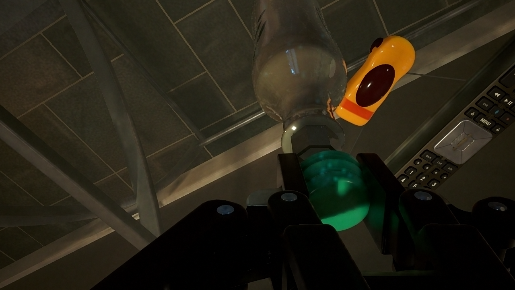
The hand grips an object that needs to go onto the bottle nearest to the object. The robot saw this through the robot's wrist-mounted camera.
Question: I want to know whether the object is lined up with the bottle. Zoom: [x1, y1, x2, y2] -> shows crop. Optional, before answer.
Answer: [280, 120, 390, 230]
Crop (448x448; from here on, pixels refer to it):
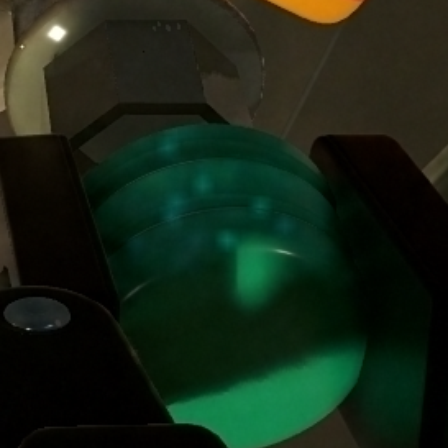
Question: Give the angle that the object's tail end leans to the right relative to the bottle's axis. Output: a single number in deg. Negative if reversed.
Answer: 0
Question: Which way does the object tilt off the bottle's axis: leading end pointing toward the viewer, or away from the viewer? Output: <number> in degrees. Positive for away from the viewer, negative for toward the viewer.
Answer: +1
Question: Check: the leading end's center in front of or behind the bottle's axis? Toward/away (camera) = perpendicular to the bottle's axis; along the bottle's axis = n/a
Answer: Behind
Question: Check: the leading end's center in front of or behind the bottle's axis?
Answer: Behind
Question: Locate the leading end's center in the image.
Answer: [195, 231]
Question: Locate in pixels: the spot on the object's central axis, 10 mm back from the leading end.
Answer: [212, 304]
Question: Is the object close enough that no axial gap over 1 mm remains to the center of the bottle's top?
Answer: No
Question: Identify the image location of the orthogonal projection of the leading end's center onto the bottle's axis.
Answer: [161, 224]
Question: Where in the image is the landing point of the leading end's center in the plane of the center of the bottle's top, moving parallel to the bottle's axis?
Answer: [186, 192]
